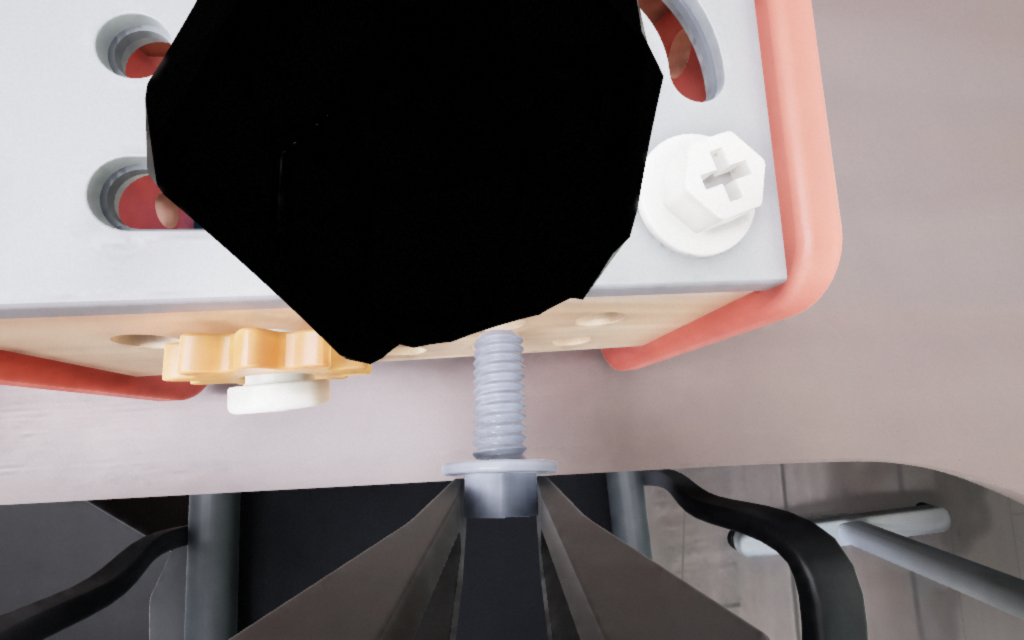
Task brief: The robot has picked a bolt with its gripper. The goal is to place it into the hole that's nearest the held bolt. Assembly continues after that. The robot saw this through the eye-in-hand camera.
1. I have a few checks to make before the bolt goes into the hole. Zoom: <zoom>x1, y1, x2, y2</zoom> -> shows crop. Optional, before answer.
<zoom>370, 300, 650, 580</zoom>
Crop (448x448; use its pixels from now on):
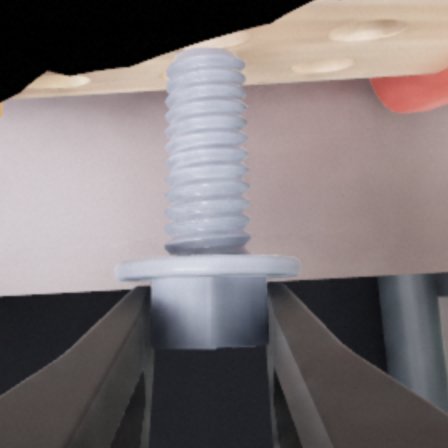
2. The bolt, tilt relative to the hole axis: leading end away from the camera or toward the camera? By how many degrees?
away, 7°
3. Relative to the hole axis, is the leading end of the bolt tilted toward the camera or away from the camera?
away
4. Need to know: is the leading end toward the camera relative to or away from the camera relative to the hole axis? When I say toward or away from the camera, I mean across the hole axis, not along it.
toward
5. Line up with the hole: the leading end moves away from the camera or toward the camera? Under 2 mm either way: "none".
away
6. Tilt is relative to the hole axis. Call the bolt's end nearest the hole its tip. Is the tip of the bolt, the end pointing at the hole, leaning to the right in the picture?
Yes
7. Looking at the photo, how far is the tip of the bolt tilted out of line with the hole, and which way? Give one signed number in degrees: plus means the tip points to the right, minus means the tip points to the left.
4°
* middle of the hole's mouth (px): (207,39)
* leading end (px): (207,58)
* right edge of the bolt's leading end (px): (243,57)
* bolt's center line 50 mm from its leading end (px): (212,331)
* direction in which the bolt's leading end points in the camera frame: [-0.03, -0.92, 0.38]
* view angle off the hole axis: 75°
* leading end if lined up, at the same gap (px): (209,62)
